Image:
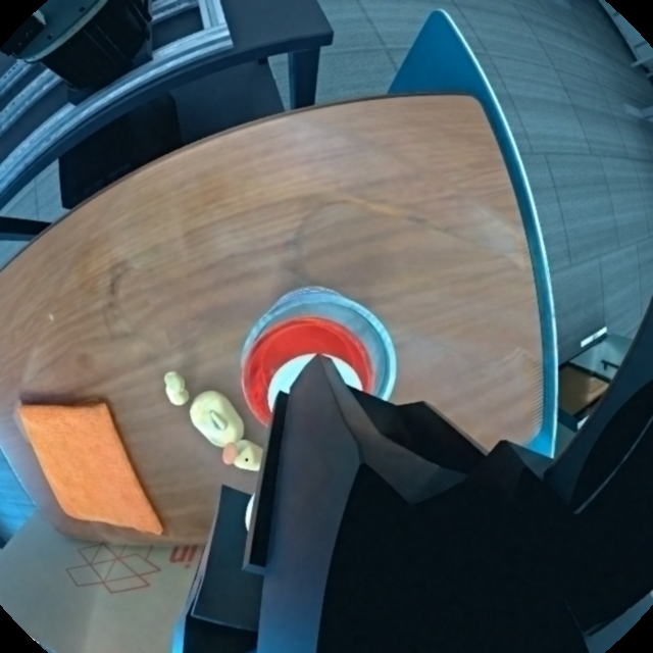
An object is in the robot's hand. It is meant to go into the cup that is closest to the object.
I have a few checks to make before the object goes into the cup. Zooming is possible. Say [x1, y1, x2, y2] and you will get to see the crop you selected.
[170, 270, 390, 490]
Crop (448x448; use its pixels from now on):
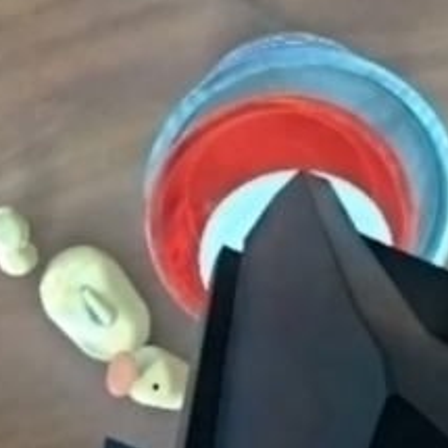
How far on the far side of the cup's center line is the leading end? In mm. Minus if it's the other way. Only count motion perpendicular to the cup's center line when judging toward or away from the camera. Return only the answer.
-0.6
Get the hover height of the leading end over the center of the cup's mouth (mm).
11.9 mm
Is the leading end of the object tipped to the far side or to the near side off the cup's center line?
near side
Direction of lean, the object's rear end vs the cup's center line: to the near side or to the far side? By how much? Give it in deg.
far side, 5°
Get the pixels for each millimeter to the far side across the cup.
5.4
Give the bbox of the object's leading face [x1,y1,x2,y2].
[200, 168, 390, 334]
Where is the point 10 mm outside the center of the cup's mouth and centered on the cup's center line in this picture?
(284, 257)
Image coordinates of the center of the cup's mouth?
(282, 233)
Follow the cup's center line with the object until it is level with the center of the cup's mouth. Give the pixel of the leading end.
(293, 229)
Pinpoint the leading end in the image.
(296, 257)
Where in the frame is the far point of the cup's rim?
(293, 339)
